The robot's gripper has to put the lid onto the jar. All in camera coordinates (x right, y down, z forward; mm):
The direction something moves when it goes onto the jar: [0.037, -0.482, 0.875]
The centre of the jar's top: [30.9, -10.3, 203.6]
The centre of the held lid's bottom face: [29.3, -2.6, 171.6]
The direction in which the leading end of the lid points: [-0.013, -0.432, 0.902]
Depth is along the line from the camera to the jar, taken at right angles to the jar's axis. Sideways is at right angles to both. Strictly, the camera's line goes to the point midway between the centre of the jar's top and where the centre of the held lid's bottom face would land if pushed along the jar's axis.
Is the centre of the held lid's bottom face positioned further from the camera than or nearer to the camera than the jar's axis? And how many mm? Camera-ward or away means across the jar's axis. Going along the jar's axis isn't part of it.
nearer, 8 mm
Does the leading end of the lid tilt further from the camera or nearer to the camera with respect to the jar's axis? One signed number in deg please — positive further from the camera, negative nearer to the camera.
2
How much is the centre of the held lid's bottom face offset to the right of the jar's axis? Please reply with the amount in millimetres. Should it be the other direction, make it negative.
2
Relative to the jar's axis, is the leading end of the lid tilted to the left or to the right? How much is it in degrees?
left, 4 degrees
